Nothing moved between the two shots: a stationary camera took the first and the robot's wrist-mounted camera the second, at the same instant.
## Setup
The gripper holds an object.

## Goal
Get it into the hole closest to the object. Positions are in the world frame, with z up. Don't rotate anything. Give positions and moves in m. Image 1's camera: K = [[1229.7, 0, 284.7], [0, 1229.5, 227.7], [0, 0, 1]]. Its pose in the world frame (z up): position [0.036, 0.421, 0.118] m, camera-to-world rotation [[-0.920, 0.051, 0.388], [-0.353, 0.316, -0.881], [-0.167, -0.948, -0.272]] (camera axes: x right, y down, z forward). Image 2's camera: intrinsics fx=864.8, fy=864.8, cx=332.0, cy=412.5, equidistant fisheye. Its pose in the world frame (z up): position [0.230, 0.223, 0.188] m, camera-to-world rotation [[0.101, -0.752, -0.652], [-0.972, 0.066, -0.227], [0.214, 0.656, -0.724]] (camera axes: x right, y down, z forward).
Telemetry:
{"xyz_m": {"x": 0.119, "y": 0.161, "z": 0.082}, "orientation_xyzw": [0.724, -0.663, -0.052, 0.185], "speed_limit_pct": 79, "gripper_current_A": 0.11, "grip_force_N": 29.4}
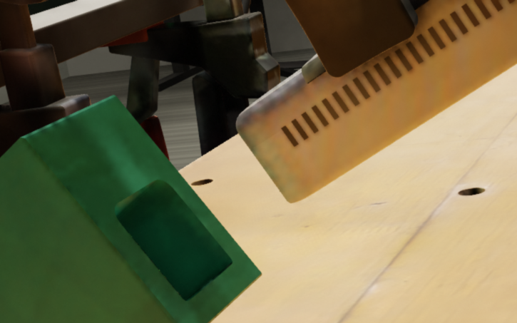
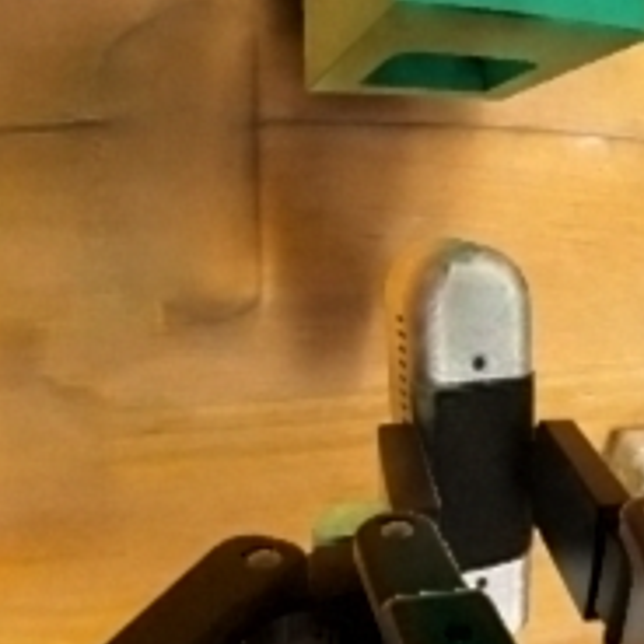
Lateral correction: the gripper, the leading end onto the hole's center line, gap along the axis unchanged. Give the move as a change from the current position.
{"x": 0.000, "y": 0.001, "z": 0.000}
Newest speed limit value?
79%
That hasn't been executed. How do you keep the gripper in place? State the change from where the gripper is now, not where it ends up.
{"x": 0.000, "y": 0.000, "z": 0.000}
